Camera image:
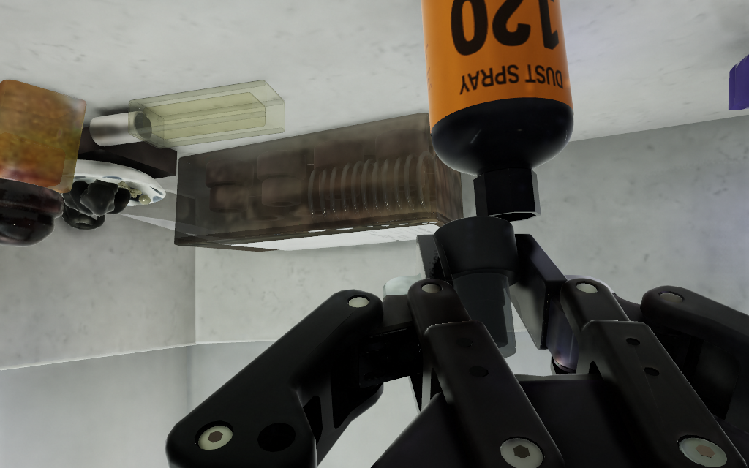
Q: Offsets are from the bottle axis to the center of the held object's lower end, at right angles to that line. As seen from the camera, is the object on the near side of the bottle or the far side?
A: near
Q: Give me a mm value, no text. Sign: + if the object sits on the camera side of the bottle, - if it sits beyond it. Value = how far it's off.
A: 4
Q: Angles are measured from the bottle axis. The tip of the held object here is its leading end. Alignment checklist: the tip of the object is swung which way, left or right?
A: left
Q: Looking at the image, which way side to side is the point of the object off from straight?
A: Left
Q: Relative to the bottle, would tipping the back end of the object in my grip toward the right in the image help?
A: No
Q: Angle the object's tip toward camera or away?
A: toward
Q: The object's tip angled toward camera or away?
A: away
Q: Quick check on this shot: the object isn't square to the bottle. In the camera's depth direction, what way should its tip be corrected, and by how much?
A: Toward the camera, 16°
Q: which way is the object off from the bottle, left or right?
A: left
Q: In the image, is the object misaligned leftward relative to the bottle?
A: Yes
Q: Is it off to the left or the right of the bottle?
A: left
